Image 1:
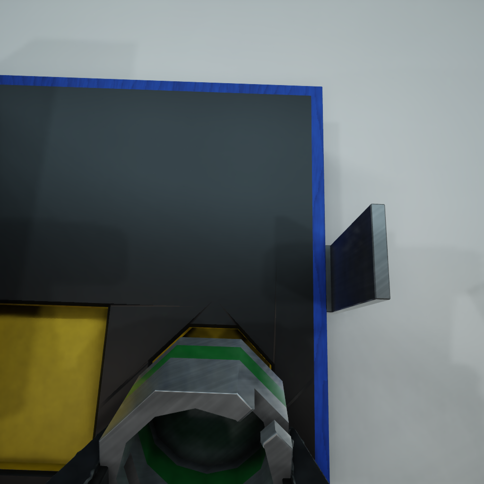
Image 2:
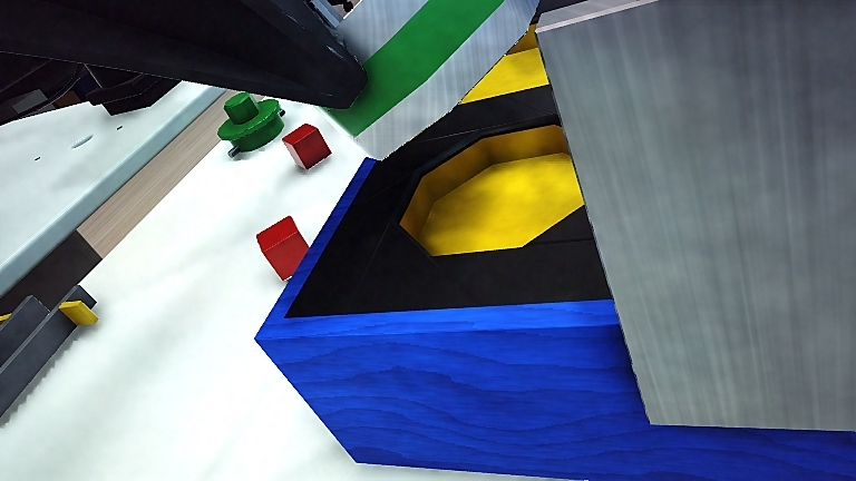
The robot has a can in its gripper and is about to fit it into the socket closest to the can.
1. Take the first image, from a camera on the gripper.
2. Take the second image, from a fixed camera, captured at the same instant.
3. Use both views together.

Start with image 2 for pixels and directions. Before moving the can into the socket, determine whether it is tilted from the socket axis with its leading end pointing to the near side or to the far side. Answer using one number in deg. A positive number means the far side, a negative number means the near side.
-11
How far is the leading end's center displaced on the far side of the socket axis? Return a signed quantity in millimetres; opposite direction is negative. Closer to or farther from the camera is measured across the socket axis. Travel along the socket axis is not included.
-1
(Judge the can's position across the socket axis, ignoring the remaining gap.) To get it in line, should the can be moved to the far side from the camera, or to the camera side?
To the far side from the camera, 1 mm.
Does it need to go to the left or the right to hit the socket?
right
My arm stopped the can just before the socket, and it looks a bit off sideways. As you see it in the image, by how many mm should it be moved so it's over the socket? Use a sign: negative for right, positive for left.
-2 mm
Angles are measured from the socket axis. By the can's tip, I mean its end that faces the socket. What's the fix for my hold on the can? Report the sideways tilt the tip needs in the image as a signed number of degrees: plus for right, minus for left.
-19°
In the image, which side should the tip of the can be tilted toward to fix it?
Left
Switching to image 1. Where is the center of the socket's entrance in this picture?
[209, 390]
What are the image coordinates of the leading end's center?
[210, 405]
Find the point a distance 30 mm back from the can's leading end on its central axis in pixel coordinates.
[194, 482]
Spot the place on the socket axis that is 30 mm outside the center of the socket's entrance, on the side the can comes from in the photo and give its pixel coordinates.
[201, 403]
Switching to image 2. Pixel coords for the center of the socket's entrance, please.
[497, 178]
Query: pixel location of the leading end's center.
[448, 79]
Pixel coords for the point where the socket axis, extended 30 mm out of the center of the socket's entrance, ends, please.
[446, 47]
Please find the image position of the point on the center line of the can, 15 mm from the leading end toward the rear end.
[393, 16]
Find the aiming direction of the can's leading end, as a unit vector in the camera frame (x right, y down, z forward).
[0.67, 0.66, 0.33]
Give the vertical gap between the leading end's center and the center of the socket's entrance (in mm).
25 mm
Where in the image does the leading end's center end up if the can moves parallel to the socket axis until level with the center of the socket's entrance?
[489, 184]
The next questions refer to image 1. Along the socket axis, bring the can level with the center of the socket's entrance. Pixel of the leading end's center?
[215, 394]
